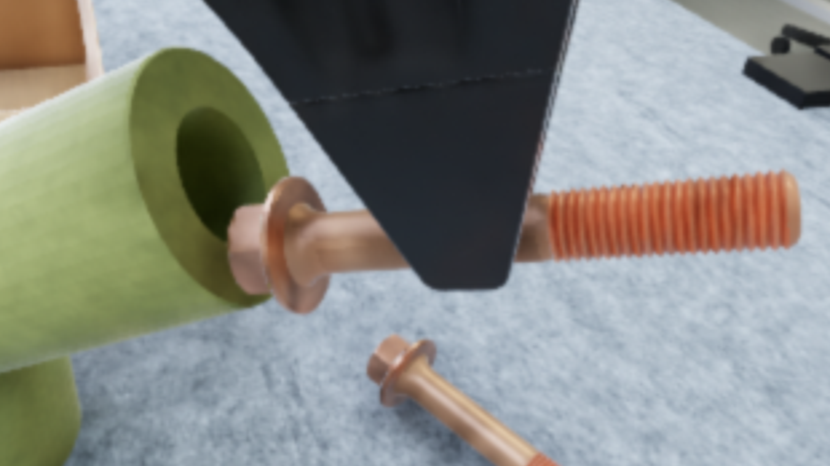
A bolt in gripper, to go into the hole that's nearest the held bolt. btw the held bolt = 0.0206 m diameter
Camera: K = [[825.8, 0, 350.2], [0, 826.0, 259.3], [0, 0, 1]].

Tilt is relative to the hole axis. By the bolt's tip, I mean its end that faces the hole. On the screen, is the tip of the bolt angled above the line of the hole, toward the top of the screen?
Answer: Yes
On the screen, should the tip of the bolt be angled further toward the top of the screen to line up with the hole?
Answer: No
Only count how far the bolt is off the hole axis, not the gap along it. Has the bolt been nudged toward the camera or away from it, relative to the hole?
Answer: Toward it
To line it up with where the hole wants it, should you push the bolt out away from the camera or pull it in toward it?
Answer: Push out
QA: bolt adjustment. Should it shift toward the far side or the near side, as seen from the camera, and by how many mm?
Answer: Far side, 6.0 mm
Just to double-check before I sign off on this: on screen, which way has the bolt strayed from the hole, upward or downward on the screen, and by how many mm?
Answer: Downward, 12.1 mm
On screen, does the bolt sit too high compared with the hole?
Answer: No
